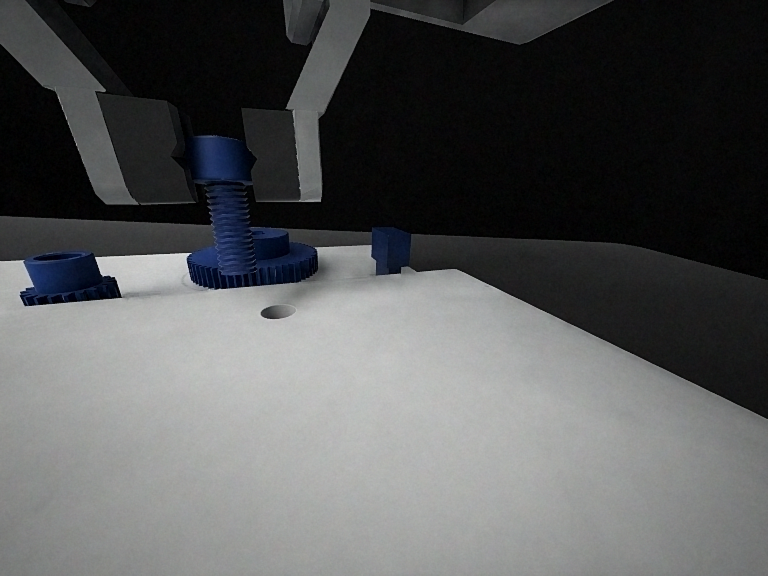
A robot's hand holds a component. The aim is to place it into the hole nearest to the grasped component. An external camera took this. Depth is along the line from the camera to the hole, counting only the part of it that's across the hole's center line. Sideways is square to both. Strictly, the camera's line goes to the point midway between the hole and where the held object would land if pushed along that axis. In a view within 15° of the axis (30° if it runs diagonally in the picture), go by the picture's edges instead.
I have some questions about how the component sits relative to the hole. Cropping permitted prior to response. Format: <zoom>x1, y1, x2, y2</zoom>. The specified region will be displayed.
<zoom>60, 60, 380, 380</zoom>
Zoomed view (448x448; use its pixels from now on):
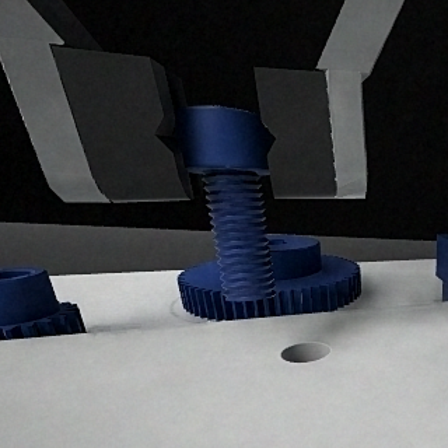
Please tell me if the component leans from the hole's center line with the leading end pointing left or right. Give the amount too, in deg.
right, 1°
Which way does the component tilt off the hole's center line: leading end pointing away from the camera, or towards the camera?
towards
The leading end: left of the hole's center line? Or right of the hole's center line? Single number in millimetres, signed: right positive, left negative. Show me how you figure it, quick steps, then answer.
Leading end at (250, 296), hole at (306, 351)
Gap along the axis ≈ 12.7 mm
Pushed straight in, it lands at (260, 362)
Its miss has a component of 46.2 px left
Scale that way ≈ 5.71 px/mm
Offset = 46.2 / 5.71 = 8.1 mm
Answer: -8.1
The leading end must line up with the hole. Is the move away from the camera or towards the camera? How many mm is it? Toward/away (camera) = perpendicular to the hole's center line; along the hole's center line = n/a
away, 1.8 mm
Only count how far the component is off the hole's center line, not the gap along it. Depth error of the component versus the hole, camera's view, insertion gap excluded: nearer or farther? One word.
nearer
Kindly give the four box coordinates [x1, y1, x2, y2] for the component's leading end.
[223, 292, 276, 301]
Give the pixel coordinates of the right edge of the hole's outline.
(329, 348)
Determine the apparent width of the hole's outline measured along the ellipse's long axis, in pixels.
49 px
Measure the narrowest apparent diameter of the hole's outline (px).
19 px
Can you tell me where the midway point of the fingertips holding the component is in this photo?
(238, 204)
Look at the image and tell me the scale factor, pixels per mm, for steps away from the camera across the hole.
2.2
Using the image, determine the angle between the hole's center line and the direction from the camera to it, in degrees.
65°
